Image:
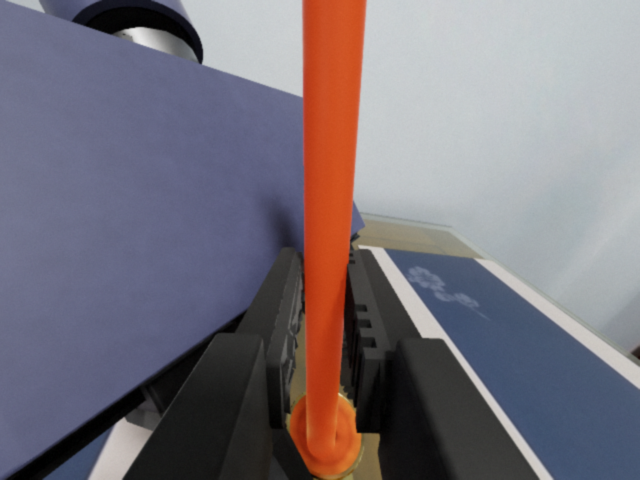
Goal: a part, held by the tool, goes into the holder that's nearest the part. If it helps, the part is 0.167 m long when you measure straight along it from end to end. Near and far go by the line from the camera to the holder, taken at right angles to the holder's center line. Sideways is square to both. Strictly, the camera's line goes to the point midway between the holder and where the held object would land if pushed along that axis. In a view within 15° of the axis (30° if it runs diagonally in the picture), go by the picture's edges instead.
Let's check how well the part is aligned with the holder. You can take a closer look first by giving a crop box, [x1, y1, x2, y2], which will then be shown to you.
[250, 320, 410, 480]
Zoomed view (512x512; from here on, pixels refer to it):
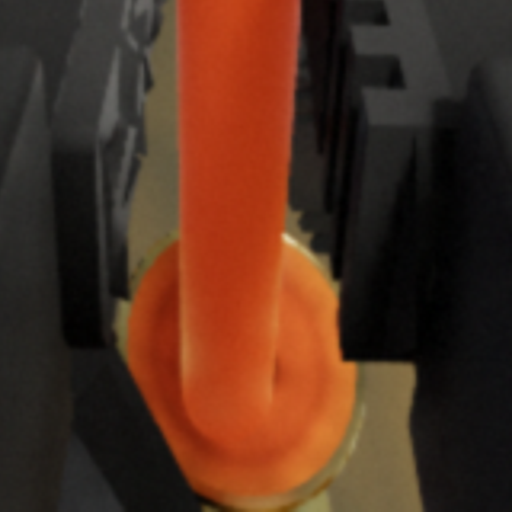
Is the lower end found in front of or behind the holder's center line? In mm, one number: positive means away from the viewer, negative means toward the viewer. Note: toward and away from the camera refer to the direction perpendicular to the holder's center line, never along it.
-6.7
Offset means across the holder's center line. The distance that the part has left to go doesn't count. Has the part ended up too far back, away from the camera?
No
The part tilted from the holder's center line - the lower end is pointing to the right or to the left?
right
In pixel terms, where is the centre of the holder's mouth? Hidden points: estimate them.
[243, 341]
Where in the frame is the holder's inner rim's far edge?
[285, 244]
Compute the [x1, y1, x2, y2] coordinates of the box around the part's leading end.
[182, 340, 271, 446]
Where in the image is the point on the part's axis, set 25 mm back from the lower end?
[230, 275]
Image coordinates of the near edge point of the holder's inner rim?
[189, 465]
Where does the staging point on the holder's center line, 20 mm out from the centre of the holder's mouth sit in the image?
[278, 258]
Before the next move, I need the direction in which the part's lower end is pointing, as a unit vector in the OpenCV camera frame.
[-0.01, 0.90, 0.44]
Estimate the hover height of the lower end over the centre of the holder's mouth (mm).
1.1
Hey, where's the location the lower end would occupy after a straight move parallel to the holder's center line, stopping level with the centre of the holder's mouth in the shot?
[225, 394]
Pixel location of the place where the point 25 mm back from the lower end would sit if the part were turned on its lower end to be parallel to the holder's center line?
[273, 283]
